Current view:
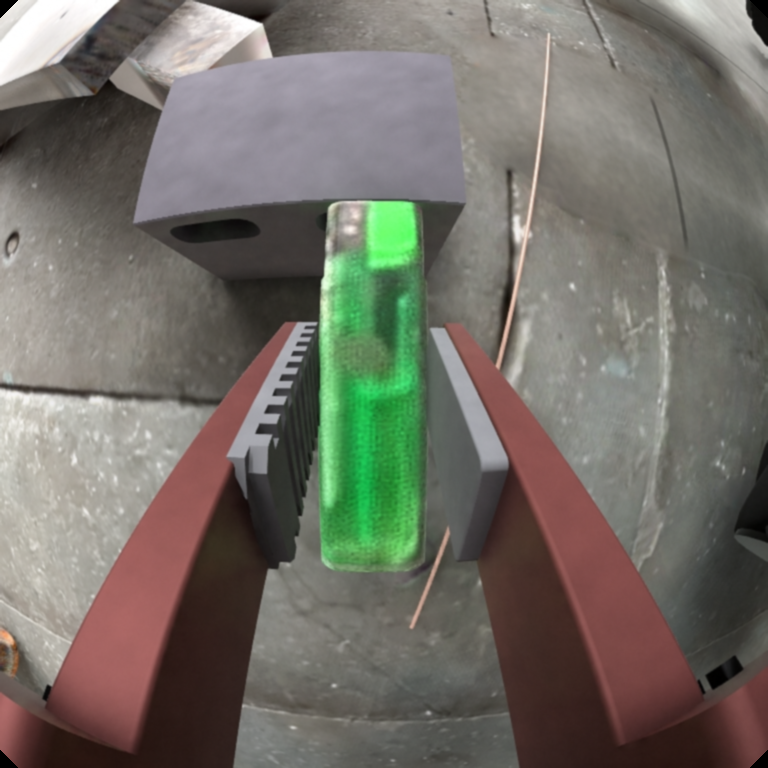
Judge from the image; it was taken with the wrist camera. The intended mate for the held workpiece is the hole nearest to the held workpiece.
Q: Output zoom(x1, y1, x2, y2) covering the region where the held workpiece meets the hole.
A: zoom(170, 70, 640, 540)
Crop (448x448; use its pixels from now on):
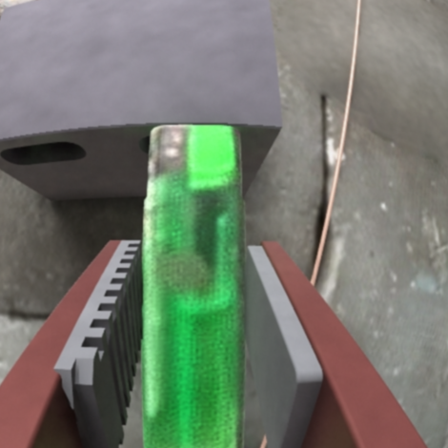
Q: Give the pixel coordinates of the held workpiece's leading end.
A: [195, 135]
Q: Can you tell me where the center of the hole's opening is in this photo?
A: [187, 145]
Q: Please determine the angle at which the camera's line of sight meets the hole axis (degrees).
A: 66
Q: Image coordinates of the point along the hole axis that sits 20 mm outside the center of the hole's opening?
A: [186, 215]
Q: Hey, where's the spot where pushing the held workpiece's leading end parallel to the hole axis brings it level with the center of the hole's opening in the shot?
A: [195, 130]
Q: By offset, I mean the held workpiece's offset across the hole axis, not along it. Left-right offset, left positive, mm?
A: -2.0 mm
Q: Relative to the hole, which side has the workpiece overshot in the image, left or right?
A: Right
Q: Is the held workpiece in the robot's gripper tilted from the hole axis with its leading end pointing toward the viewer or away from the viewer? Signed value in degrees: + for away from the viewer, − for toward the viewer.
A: 4
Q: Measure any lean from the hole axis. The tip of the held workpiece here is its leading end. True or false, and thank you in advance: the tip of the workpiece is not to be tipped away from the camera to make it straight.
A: True
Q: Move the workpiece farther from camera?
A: Yes
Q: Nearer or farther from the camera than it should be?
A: nearer
